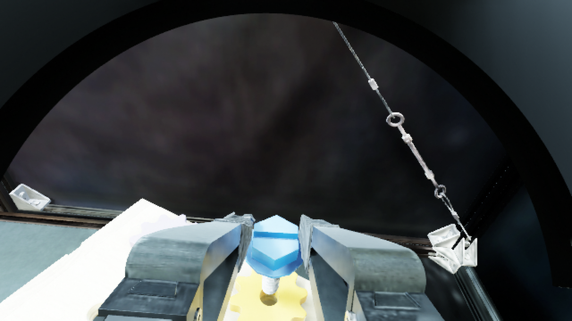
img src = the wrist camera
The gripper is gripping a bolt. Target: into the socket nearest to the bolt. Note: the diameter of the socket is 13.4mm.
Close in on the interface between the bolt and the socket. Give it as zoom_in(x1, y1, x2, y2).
zoom_in(210, 210, 320, 320)
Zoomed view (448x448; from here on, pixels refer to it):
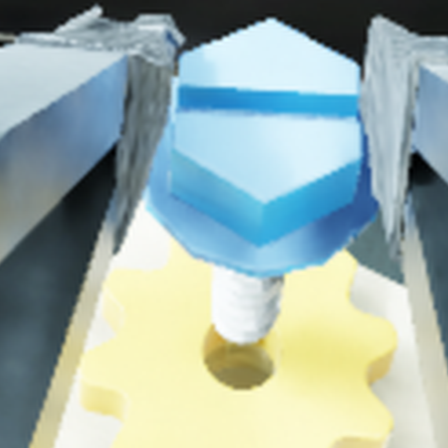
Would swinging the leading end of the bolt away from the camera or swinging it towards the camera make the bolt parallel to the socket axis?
towards
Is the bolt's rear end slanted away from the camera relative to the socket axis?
no
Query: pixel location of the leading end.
(246, 308)
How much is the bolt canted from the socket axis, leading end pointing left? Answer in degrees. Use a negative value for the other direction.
-1
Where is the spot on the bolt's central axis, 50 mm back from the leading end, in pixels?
(265, 140)
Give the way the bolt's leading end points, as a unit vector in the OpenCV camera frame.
[-0.09, 0.74, 0.66]
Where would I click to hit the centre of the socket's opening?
(242, 349)
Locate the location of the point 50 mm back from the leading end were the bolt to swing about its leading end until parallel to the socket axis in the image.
(277, 110)
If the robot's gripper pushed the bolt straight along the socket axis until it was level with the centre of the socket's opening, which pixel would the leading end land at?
(239, 348)
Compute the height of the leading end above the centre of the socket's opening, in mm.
12.5 mm
